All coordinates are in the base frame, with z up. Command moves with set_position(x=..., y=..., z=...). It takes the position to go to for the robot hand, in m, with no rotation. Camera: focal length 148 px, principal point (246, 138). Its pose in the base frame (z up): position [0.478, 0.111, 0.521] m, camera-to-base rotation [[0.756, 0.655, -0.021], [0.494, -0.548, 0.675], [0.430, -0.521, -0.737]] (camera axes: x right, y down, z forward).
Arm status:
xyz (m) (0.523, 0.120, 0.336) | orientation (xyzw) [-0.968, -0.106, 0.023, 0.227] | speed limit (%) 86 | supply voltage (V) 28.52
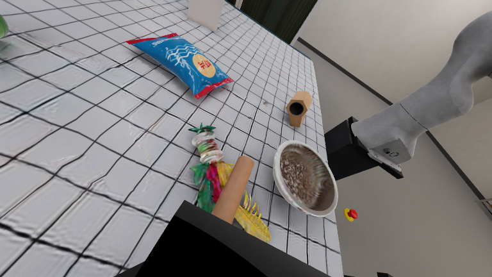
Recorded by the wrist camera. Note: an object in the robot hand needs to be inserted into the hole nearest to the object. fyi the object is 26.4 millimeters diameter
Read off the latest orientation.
[-0.968, -0.106, 0.023, 0.227]
